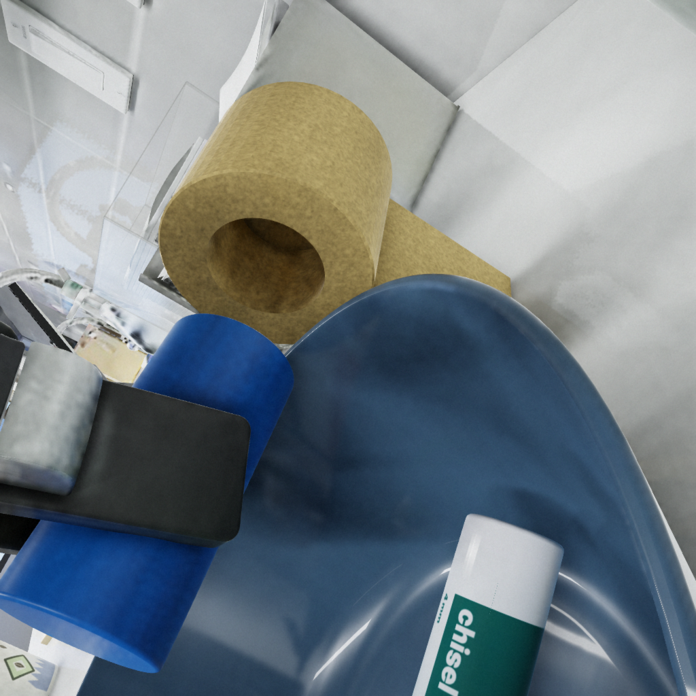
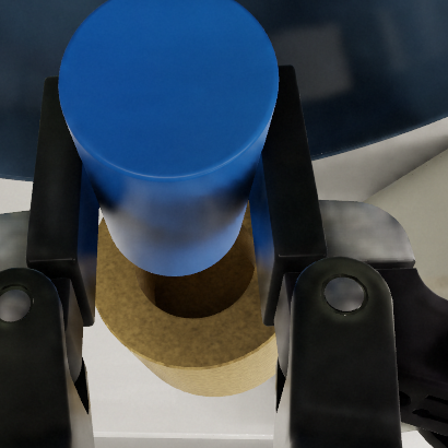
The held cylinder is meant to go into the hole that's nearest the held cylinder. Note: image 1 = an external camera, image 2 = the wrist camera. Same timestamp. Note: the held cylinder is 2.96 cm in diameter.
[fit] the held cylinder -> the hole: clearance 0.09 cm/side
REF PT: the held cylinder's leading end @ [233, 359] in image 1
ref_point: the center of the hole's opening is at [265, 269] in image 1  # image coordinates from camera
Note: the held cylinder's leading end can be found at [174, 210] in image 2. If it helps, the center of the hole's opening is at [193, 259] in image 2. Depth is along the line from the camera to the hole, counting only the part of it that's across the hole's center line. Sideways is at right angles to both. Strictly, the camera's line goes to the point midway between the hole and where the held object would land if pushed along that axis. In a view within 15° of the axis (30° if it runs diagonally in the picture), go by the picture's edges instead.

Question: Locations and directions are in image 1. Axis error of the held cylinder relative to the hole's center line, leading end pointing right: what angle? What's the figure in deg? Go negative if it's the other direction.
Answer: 7.5
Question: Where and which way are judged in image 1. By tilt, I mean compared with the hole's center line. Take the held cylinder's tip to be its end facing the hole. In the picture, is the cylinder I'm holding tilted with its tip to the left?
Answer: No
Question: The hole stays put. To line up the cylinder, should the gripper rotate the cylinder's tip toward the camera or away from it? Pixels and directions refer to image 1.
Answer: Rotate the tip 6.3° away from the camera.
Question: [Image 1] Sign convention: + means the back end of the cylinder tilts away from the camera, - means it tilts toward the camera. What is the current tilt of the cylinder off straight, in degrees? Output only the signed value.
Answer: +6.3
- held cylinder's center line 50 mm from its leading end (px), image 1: [110, 574]
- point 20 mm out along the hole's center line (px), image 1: [245, 322]
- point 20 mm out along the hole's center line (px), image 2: [182, 231]
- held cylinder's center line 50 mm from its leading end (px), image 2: [168, 109]
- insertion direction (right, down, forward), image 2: [0.22, 0.35, 0.91]
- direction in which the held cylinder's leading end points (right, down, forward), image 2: [0.09, 0.26, 0.96]
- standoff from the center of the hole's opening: 31.9 mm
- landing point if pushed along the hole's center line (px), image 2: [193, 257]
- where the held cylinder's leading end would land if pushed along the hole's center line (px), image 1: [267, 269]
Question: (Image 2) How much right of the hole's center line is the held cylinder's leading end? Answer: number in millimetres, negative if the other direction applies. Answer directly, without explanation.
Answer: 0.0
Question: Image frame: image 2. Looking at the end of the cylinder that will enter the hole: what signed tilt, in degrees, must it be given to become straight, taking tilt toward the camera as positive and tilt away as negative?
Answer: 8.1°
